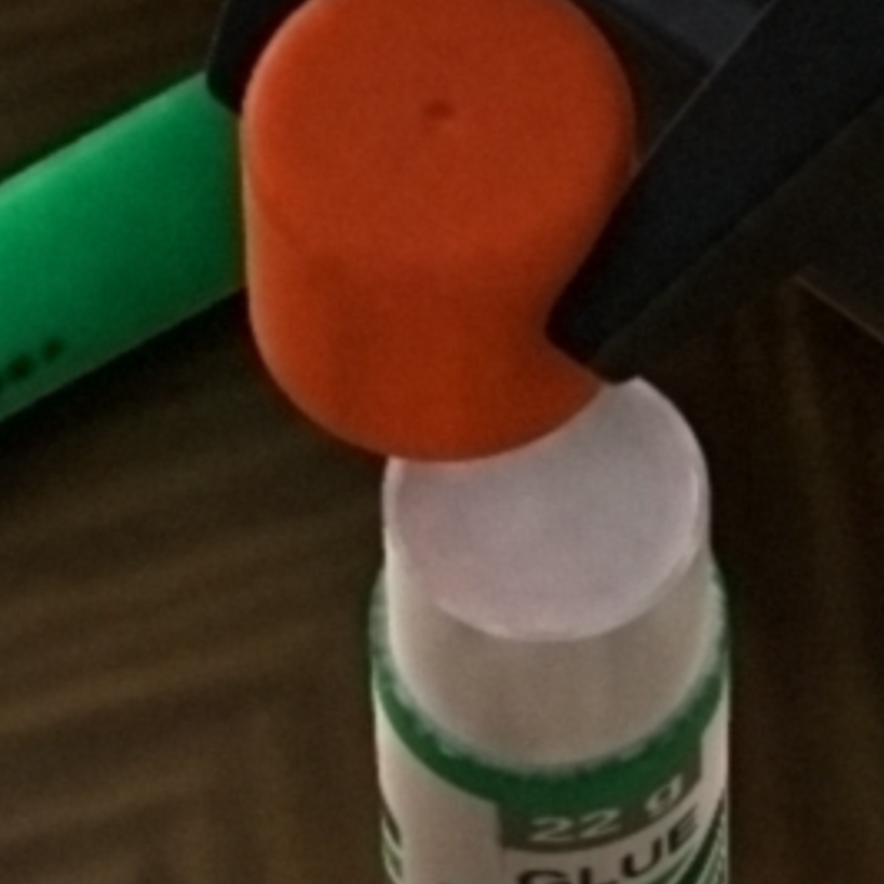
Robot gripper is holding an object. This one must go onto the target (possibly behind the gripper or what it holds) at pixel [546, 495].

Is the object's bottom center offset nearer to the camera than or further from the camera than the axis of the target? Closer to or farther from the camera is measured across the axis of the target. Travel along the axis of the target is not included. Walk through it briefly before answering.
Bottom at (443, 293), target at (546, 495)
Gap along the axis ≈ 34.5 mm
Pushed straight on, it lands at (454, 532)
Its miss has a component of 33.0 px nearer to the camera
Scale that way ≈ 12.69 px/mm
Offset = 33.0 / 12.69 = 2.6 mm
Answer: Nearer
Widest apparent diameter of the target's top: 327 px
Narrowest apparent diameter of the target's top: 288 px
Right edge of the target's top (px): (710, 489)
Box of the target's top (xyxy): [382, 352, 709, 641]
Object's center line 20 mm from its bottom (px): (438, 141)
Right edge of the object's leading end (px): (637, 287)
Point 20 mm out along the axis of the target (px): (542, 359)
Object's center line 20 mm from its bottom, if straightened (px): (436, 144)
